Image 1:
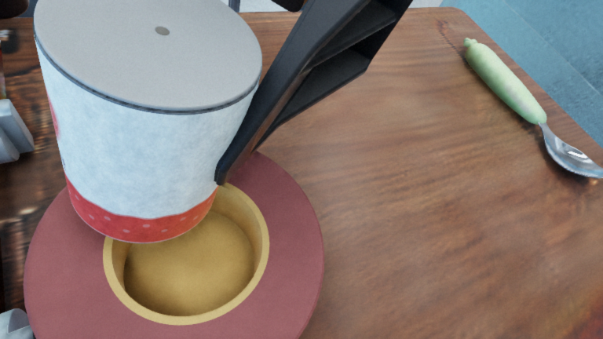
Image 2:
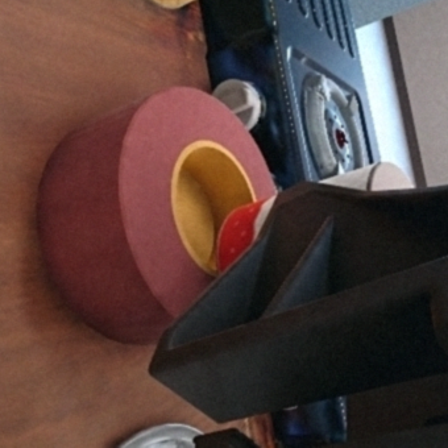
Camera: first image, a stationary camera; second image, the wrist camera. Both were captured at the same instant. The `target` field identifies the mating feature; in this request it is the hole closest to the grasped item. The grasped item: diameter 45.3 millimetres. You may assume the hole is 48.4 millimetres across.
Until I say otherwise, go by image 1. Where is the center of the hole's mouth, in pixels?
(191, 240)
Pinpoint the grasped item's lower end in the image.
(147, 183)
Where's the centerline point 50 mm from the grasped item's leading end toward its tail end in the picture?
(158, 70)
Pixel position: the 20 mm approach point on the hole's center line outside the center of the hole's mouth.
(190, 213)
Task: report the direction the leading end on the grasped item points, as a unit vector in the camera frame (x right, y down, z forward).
[-0.37, 0.56, 0.74]
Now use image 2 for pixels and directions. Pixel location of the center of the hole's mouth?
(221, 209)
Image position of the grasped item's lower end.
(257, 263)
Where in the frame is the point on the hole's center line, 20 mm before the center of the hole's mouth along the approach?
(266, 197)
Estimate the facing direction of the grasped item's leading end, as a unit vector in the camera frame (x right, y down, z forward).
[-0.81, 0.23, 0.54]
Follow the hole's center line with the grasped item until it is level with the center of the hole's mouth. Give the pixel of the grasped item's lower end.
(243, 265)
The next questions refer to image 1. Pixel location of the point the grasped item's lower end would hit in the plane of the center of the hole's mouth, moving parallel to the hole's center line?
(149, 192)
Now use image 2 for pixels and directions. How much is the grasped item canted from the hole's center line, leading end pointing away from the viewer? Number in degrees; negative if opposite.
8
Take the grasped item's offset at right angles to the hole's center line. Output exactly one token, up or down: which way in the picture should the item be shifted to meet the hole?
up
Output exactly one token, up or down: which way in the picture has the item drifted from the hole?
down
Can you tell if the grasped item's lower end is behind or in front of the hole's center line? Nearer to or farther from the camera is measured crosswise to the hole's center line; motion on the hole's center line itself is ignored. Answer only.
behind
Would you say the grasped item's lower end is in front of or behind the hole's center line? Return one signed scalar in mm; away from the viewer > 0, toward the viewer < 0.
7.1
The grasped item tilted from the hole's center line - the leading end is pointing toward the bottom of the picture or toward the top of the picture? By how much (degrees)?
down, 3°
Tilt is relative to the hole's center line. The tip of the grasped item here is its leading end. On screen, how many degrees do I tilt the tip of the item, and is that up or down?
3°, up
